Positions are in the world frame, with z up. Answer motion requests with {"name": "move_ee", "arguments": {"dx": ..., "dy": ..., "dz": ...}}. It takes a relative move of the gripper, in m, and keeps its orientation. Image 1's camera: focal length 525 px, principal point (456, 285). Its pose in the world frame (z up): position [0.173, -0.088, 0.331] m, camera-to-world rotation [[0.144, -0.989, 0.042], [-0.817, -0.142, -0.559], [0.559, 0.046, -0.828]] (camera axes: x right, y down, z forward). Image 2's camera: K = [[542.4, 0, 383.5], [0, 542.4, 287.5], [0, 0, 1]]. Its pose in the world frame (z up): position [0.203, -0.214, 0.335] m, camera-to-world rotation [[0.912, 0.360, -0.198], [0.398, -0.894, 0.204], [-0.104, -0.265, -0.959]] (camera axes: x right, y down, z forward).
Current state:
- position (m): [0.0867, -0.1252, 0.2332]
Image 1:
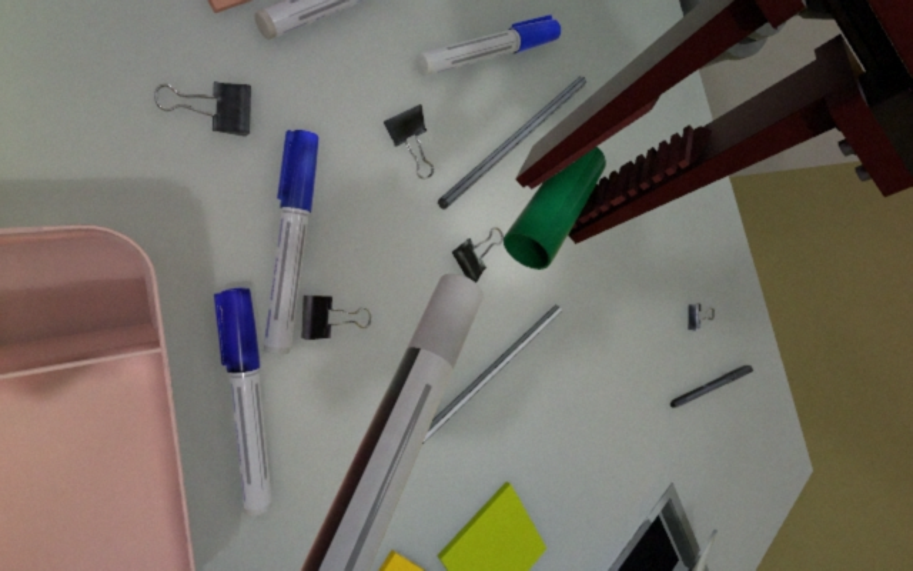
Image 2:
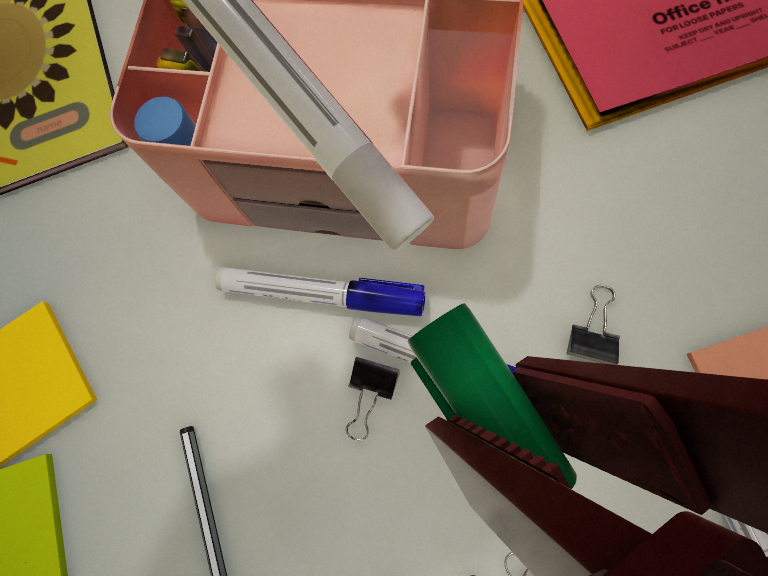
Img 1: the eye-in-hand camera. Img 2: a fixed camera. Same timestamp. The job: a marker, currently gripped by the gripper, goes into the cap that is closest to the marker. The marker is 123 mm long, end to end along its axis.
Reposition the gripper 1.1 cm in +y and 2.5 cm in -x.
{"name": "move_ee", "arguments": {"dx": -0.0250, "dy": 0.0110, "dz": 0.0000}}
